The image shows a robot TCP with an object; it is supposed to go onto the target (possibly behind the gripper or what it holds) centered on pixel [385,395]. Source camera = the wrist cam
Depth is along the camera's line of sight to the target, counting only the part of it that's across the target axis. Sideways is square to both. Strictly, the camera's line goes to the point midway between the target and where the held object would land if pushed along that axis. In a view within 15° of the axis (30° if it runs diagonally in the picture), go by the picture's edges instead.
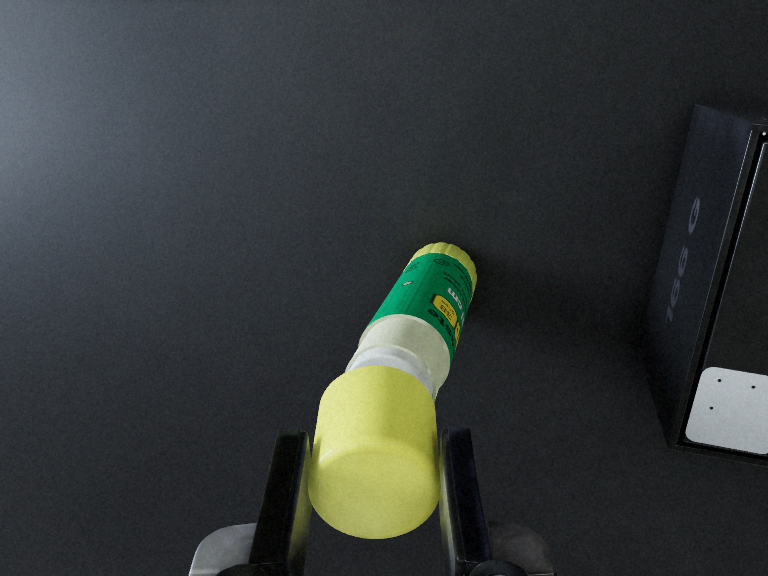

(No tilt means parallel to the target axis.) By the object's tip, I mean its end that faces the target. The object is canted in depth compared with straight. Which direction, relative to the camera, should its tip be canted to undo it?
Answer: Away from the camera
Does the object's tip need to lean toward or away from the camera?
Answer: It needs to lean away from the camera.
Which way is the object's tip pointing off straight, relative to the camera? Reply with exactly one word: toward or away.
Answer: toward
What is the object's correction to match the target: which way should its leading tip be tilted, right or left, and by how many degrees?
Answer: Right, 14 degrees
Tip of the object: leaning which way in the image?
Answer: Left
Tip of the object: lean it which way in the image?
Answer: Right
